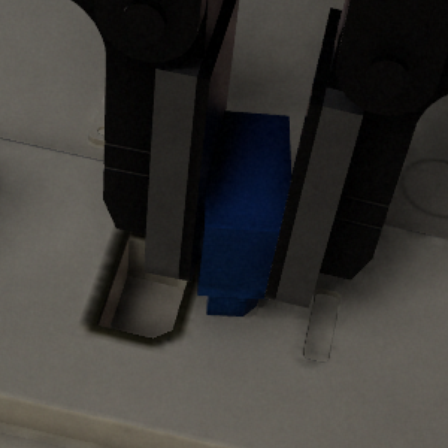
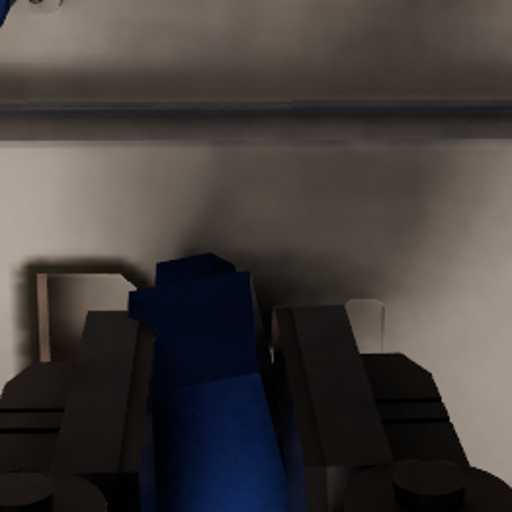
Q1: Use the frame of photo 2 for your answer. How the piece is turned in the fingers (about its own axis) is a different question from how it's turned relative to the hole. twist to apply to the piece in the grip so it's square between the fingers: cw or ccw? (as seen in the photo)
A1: cw
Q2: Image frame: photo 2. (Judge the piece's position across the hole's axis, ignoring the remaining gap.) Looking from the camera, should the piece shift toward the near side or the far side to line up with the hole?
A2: Far side
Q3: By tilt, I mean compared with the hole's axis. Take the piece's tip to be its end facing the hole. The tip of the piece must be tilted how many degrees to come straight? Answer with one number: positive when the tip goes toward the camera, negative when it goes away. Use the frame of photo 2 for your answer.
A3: -6°
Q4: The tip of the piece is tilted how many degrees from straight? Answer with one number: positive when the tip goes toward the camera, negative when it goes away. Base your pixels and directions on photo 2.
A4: +6°
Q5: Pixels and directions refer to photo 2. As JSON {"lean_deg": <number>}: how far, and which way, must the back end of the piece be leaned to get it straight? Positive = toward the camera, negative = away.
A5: {"lean_deg": 6}
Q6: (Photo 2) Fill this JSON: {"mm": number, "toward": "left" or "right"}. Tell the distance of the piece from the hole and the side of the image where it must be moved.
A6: {"mm": 12.0, "toward": "left"}
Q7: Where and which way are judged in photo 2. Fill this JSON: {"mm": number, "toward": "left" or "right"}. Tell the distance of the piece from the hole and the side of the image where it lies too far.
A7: {"mm": 12.0, "toward": "right"}
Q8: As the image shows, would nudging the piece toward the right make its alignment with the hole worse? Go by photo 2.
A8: Yes
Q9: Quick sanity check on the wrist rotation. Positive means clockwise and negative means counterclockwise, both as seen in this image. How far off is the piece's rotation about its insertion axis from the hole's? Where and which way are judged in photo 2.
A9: -12°
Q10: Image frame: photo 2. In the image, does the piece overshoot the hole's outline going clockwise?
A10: No.
